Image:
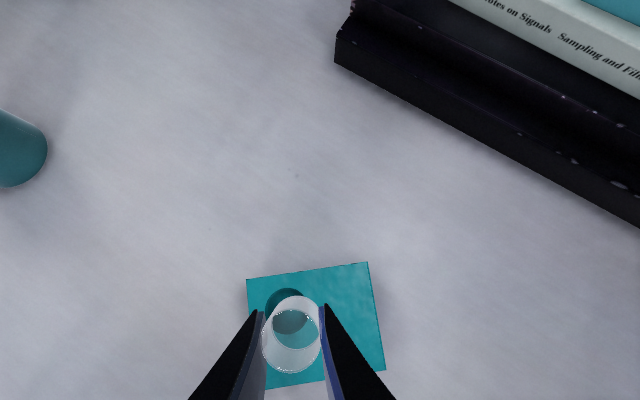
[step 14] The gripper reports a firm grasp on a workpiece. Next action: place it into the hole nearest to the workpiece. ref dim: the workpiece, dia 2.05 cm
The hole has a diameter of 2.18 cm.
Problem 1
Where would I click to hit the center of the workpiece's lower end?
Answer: x=296, y=322
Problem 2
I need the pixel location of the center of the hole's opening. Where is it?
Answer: x=286, y=310
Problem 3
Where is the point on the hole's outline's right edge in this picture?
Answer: x=309, y=310
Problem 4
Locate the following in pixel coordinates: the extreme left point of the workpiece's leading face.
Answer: x=270, y=322
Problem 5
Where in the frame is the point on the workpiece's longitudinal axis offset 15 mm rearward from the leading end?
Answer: x=293, y=332
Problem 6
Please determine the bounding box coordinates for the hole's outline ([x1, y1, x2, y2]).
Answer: [264, 287, 309, 334]
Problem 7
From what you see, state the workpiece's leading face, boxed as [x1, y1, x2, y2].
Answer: [270, 295, 322, 350]
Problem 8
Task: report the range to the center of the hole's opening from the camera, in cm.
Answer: 16.1 cm
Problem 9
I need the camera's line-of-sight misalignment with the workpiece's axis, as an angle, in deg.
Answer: 13
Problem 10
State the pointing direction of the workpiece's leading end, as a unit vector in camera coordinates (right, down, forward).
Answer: [0.00, 0.17, 0.99]
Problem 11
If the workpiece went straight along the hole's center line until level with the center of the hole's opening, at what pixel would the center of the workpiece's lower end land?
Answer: x=300, y=311
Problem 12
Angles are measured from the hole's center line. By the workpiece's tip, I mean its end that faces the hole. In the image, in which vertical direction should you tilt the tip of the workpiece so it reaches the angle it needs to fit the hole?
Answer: Down
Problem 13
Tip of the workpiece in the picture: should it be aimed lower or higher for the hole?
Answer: lower
